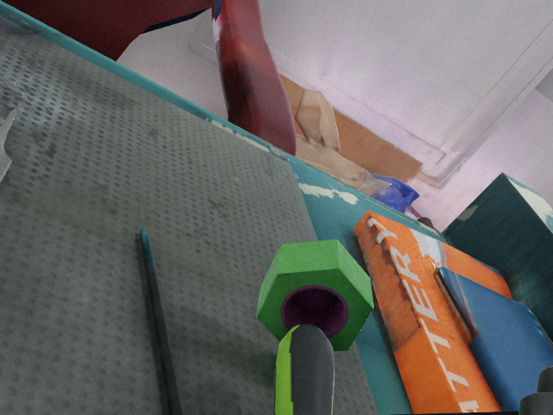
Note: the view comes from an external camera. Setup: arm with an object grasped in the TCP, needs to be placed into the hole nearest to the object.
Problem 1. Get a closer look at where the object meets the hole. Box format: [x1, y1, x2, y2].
[210, 205, 420, 415]
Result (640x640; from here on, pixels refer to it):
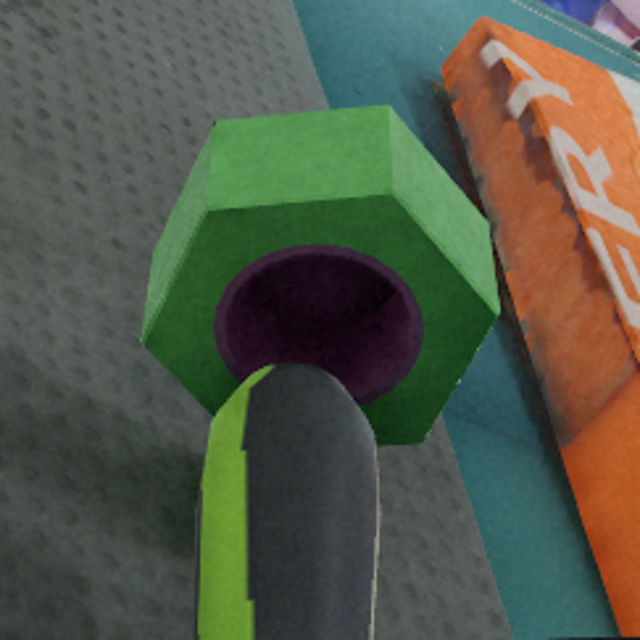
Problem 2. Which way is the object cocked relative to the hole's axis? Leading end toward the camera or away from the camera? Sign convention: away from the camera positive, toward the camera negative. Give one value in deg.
-1
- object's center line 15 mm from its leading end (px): [290, 504]
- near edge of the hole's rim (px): [319, 252]
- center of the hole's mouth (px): [318, 330]
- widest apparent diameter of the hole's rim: 188 px
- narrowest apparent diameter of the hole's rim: 150 px
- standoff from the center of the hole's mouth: 9.1 mm
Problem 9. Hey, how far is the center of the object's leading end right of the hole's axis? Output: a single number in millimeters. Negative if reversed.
-2.6
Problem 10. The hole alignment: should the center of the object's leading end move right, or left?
right
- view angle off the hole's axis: 37 degrees
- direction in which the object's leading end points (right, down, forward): [0.06, -0.47, 0.88]
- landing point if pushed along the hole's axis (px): [293, 347]
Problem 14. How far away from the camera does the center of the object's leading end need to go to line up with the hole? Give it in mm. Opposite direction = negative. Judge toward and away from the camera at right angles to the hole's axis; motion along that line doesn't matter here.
-2.3
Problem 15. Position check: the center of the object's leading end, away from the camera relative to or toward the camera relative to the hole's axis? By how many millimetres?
away, 2.3 mm
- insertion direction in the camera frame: [0.06, -0.46, 0.89]
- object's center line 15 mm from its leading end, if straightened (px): [290, 502]
